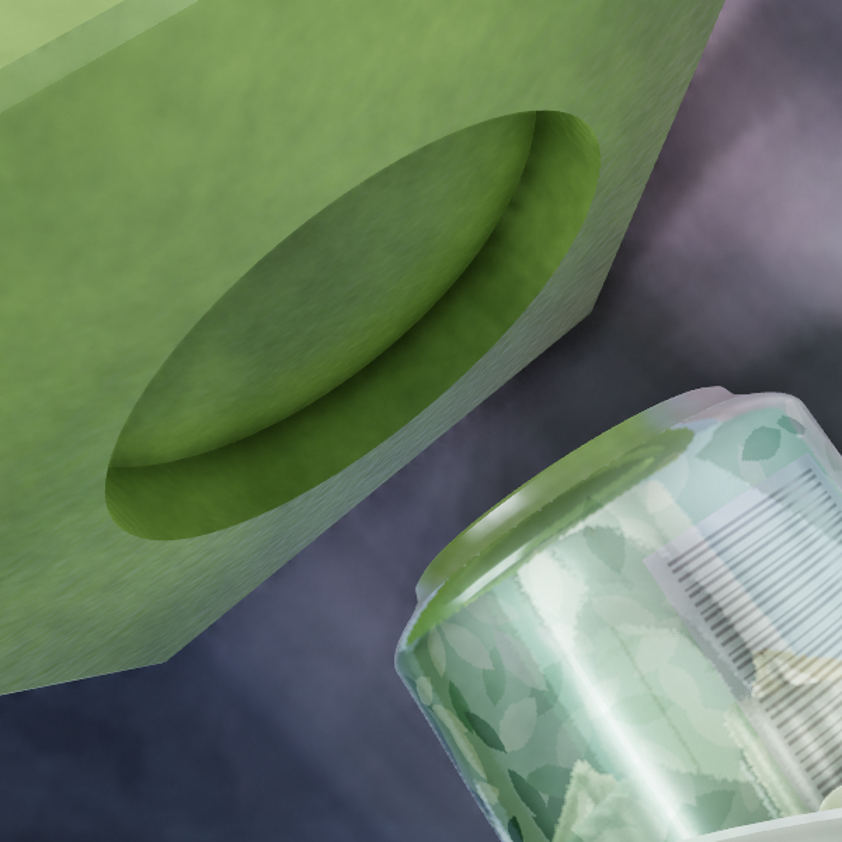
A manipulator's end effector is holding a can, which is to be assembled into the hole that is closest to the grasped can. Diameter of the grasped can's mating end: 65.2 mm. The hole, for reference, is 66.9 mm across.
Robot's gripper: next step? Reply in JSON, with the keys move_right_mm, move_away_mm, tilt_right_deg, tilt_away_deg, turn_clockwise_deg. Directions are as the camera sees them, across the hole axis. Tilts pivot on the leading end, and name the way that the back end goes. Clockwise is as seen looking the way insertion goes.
{"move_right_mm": -5.1, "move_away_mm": -15.9, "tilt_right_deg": 9, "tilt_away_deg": 8, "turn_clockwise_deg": 0}
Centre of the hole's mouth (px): (391, 349)
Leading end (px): (574, 491)
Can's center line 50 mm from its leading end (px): (776, 797)
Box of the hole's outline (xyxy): [105, 112, 600, 539]
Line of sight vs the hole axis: 72°
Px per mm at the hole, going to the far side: 2.8
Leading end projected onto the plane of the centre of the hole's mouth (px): (446, 351)
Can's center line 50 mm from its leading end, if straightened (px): (805, 747)
